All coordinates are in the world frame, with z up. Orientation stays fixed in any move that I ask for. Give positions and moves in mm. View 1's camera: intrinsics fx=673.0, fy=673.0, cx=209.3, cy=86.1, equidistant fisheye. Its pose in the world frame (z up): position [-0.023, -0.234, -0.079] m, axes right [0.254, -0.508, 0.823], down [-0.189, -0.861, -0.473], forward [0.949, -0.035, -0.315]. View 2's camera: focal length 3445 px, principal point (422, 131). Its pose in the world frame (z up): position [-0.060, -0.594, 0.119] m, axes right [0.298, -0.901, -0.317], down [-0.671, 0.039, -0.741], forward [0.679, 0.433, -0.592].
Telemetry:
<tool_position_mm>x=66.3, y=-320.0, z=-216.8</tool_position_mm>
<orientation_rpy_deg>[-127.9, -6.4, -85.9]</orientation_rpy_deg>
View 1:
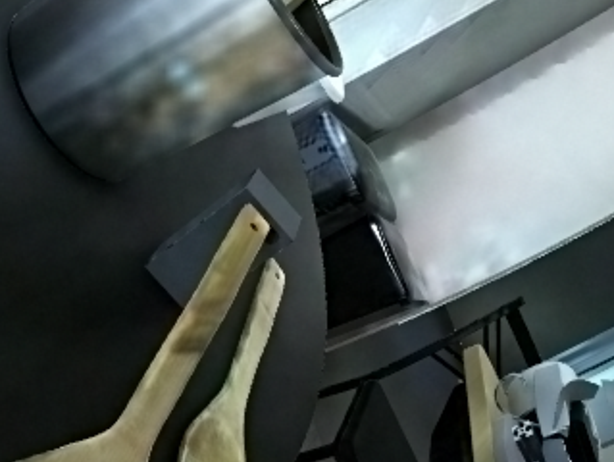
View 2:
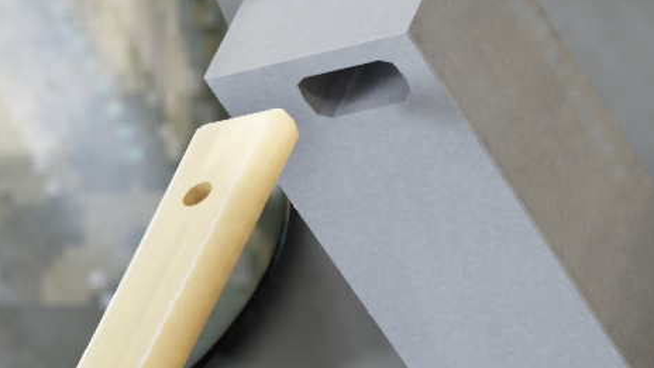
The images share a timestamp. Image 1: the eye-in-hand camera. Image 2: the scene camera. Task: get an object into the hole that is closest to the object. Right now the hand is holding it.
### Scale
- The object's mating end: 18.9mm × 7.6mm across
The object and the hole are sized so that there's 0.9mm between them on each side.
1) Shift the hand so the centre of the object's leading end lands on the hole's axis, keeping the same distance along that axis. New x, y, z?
x=66.3, y=-332.5, z=-221.7

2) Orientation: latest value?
[-127.9, -6.4, -85.9]

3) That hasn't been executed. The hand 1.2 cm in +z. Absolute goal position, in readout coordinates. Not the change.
x=66.3, y=-320.0, z=-204.8
